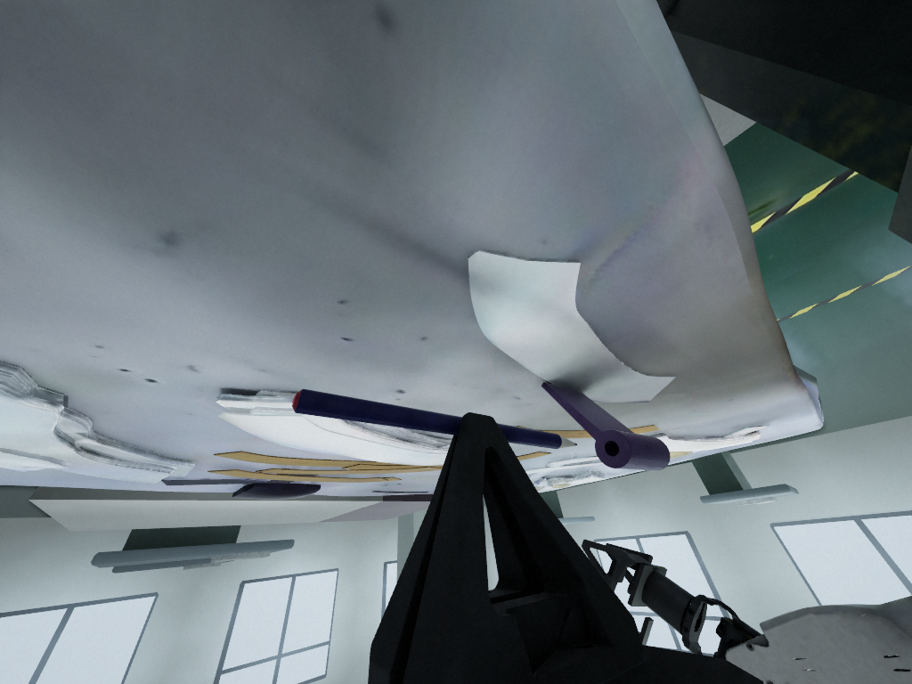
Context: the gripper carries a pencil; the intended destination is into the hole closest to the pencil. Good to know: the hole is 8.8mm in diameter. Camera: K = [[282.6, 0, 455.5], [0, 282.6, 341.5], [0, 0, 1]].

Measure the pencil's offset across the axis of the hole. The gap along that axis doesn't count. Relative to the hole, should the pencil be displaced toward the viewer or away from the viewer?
Toward the viewer
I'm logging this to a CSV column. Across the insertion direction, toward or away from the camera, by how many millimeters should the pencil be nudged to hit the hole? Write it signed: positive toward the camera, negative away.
2.3
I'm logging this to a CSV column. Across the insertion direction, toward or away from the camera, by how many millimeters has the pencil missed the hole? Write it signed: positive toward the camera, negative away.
-2.3
